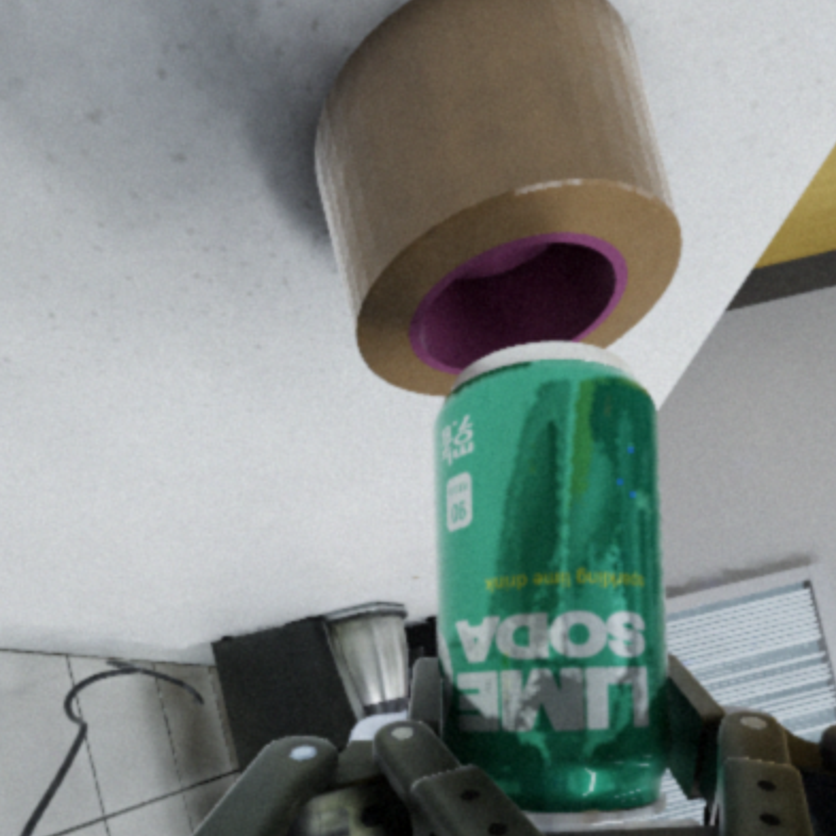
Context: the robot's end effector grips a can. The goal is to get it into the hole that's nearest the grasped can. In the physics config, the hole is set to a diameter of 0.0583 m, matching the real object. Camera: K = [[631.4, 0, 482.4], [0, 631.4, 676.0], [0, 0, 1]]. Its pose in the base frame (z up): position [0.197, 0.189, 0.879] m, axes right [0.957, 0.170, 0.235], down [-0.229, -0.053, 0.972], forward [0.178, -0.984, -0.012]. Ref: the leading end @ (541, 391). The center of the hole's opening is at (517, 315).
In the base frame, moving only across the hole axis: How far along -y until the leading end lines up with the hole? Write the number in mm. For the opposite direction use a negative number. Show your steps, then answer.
Move right ≈ -1.5 mm, along [0.93, 0.36, 0.00]
Move farther from the camera ≈ 21.8 mm, along [0.36, -0.93, 0.00]
y: -1.5 × 0.36 + 21.8 × -0.93 = -20.8 mm
Answer: 20.8
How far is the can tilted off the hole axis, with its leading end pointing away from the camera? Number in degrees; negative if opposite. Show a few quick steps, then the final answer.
If it were straight, the can would be seen about 67° from end-on
It's seen about 64° from end-on
Its back end leans 67 - 64 = 3° closer to the camera, so its leading end points farther from the camera
Answer: 3
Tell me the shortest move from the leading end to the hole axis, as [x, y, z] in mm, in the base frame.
[6.5, -20.9, 0.0]
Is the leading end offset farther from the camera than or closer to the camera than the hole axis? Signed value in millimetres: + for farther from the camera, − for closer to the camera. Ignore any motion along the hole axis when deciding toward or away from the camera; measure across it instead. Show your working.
Leading end at (541, 391), hole at (517, 315)
Gap along the axis ≈ 32.8 mm
Pushed straight in, it lands at (511, 269)
Its miss has a component of 45.7 px closer to the camera
Scale that way ≈ 2.09 px/mm
Offset = 45.7 / 2.09 = 21.9 mm
Answer: -21.9
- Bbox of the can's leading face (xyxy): [450, 339, 634, 430]
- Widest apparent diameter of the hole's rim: 206 px
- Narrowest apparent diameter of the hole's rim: 110 px
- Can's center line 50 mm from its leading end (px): (548, 583)
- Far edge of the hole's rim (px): (528, 361)
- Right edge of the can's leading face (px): (635, 379)
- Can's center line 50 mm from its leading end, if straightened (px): (587, 579)
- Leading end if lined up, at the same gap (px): (543, 423)
